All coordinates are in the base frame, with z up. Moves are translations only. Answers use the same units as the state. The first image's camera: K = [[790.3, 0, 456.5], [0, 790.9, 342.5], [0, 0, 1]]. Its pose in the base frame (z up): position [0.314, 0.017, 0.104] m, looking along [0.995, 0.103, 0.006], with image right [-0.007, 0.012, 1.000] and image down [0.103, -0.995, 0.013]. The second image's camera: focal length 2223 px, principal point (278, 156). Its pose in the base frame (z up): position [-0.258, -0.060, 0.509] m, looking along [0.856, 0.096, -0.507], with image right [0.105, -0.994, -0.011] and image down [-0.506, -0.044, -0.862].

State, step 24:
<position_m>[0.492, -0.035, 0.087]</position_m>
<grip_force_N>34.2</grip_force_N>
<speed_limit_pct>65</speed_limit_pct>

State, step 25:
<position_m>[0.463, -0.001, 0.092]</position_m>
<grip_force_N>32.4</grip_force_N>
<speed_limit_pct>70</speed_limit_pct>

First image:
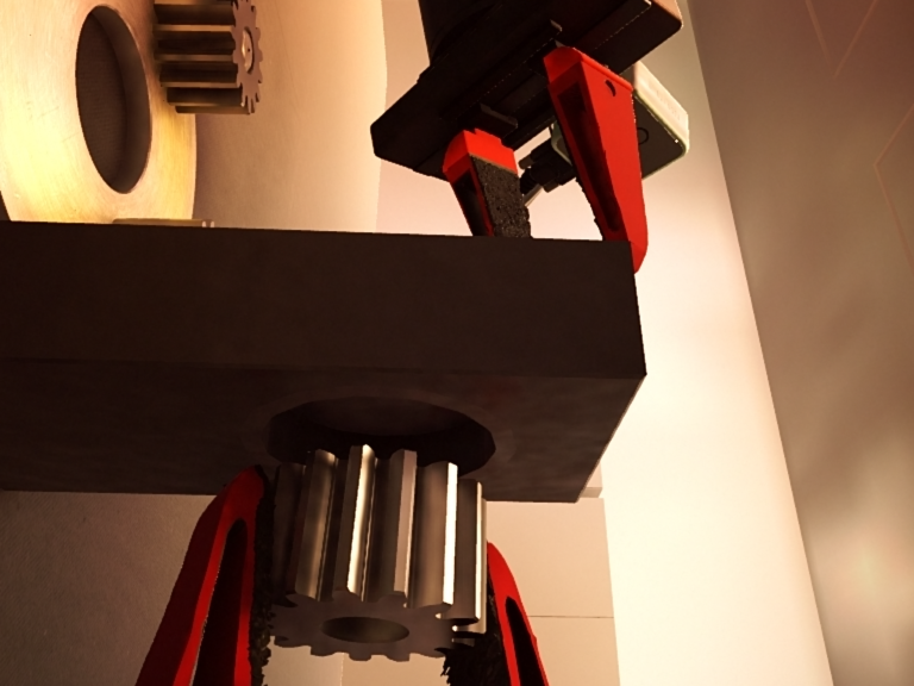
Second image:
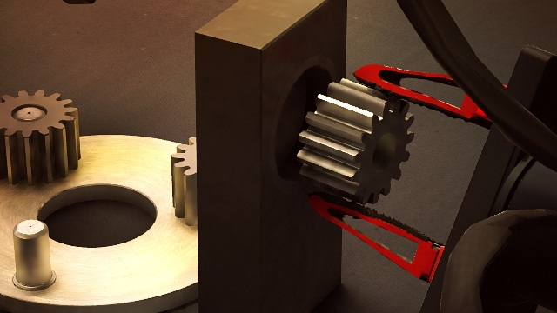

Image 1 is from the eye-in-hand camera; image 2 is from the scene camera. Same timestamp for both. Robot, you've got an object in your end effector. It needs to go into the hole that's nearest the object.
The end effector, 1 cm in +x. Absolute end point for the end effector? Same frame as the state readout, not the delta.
[0.473, -0.001, 0.092]

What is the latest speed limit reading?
70%

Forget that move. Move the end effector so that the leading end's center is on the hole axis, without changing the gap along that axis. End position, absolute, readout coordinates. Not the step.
[0.464, -0.001, 0.092]
